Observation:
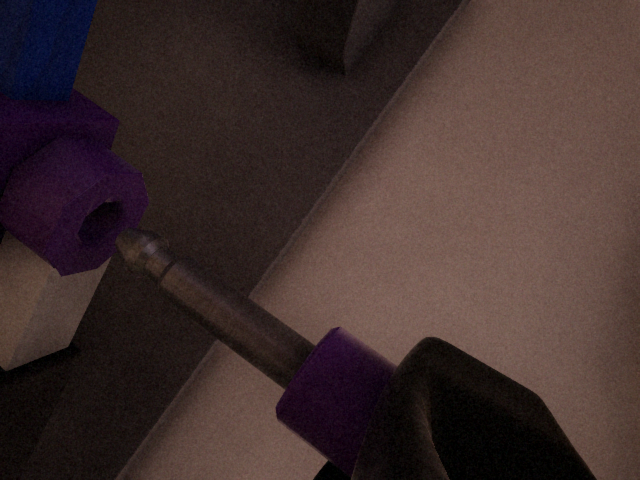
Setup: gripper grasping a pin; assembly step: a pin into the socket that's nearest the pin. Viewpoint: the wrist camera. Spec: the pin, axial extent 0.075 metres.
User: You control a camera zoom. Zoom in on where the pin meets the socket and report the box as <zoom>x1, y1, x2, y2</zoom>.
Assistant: <zoom>20, 100, 330, 410</zoom>
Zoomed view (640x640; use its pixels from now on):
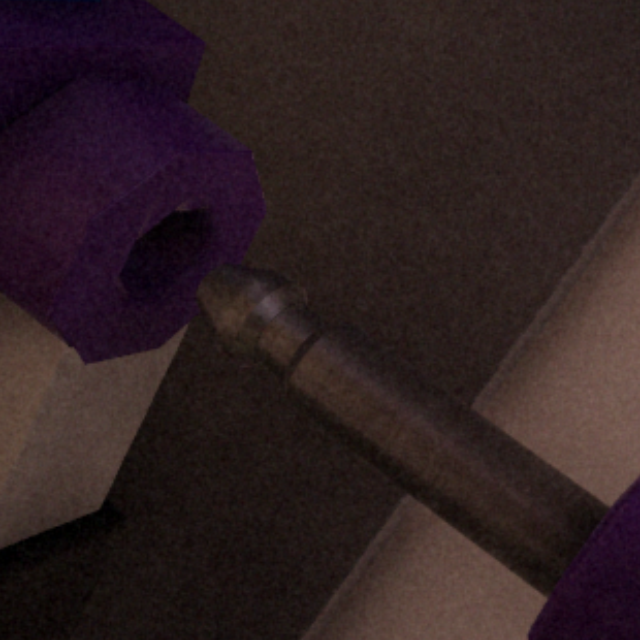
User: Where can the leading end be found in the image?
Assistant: x=213, y=283
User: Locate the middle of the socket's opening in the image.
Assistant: x=168, y=257
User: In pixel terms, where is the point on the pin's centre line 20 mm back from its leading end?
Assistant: x=403, y=423
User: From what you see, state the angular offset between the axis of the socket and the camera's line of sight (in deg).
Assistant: 59.7°
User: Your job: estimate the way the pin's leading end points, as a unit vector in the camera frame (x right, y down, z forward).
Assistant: [-0.82, -0.54, 0.20]
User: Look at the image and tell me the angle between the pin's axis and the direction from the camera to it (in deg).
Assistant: 60.7°
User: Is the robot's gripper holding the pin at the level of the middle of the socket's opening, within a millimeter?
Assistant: No
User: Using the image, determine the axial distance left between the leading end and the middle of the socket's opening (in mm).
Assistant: 8.2 mm
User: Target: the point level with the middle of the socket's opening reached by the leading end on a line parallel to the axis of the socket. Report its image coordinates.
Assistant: x=138, y=229
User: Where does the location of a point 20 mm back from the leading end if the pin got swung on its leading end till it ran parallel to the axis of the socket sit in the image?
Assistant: x=406, y=422
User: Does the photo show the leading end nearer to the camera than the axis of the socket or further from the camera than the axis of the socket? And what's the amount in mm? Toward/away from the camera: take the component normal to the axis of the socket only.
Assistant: Nearer, 6.2 mm
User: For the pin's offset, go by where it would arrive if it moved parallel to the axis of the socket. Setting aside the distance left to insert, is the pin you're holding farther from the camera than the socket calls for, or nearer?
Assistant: Nearer
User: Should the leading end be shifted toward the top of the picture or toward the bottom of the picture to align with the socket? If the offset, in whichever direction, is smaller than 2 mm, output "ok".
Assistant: ok
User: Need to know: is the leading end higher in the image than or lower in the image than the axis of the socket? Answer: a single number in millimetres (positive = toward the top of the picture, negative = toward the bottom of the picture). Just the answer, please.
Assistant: 0.4
